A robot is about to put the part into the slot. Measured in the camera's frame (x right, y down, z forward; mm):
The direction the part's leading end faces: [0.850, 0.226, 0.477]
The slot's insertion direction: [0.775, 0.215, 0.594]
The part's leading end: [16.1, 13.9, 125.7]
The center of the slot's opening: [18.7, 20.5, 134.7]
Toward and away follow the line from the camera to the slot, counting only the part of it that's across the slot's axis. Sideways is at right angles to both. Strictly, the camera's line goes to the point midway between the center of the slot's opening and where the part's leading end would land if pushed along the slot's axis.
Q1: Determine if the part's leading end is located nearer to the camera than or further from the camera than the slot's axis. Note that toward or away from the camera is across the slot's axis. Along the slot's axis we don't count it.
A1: nearer
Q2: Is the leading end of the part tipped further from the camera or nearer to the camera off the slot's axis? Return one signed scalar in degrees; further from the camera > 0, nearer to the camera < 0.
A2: -8
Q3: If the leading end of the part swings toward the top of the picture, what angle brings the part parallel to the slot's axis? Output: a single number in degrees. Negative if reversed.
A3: 0
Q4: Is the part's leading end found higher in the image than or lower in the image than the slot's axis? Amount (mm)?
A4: higher, 5.0 mm
